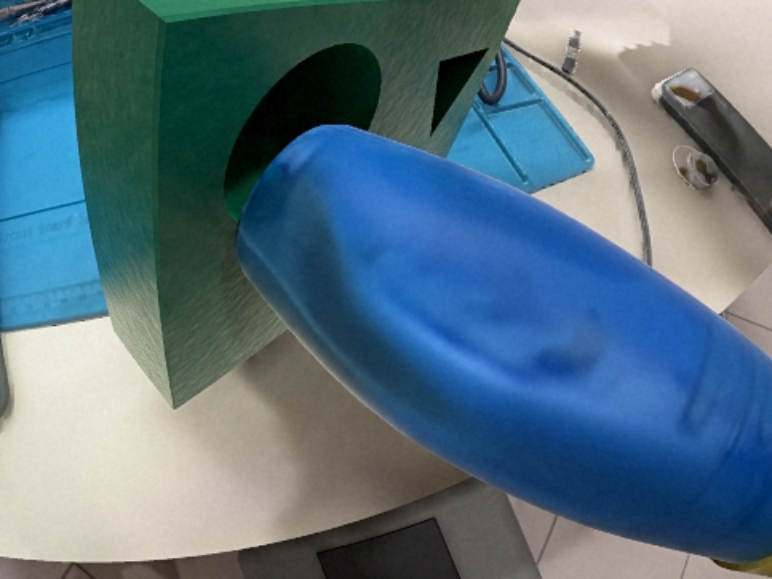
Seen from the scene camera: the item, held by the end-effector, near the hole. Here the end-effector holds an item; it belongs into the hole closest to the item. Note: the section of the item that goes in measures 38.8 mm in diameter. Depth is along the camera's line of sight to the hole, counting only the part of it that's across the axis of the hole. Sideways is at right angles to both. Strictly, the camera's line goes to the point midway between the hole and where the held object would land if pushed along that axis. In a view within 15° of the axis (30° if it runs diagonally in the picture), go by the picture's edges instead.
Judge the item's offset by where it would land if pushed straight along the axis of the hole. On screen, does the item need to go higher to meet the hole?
Yes
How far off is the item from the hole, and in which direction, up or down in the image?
9.7 mm down
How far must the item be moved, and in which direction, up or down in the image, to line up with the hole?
9.7 mm up
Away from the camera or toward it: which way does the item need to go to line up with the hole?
away
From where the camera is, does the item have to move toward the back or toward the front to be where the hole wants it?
back
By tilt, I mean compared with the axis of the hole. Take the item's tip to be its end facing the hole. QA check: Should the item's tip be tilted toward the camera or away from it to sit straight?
The tip should be tilted 2° away from the camera.
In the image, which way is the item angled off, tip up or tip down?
Tip down
